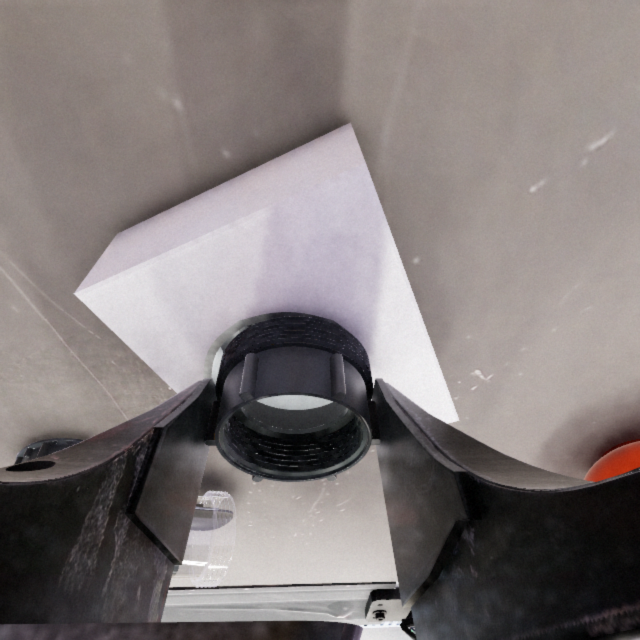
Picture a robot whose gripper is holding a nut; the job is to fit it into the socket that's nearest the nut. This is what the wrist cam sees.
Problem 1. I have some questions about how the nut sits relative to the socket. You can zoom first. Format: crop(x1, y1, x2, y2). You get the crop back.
crop(180, 220, 500, 540)
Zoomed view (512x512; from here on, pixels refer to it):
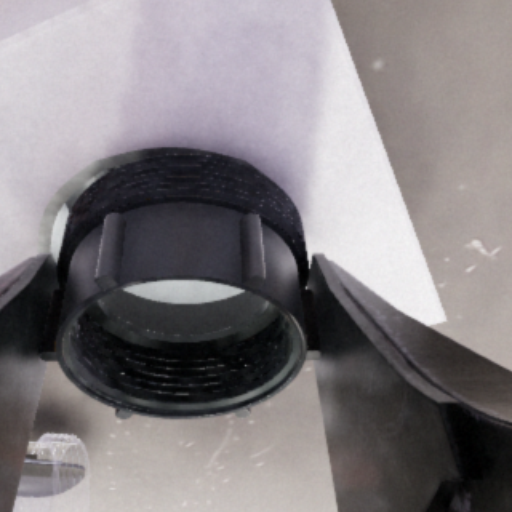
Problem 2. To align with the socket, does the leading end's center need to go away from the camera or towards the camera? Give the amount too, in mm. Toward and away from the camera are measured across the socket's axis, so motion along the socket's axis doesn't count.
Away, 4 mm
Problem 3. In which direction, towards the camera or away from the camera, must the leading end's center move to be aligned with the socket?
Away
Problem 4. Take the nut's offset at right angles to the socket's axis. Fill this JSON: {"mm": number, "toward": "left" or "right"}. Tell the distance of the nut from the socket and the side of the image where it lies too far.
{"mm": 3, "toward": "right"}
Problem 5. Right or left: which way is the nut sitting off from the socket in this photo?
right
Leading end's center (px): [186, 240]
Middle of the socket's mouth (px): [172, 250]
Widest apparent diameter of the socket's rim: 242 px
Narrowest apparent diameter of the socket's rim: 164 px
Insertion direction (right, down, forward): [-0.04, -0.63, 0.77]
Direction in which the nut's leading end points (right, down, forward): [-0.02, -0.65, 0.76]
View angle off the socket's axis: 47°
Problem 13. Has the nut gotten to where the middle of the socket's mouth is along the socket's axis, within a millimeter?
Yes
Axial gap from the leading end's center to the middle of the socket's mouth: 1 mm
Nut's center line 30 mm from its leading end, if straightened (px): [186, 346]
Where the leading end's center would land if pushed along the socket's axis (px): [186, 238]
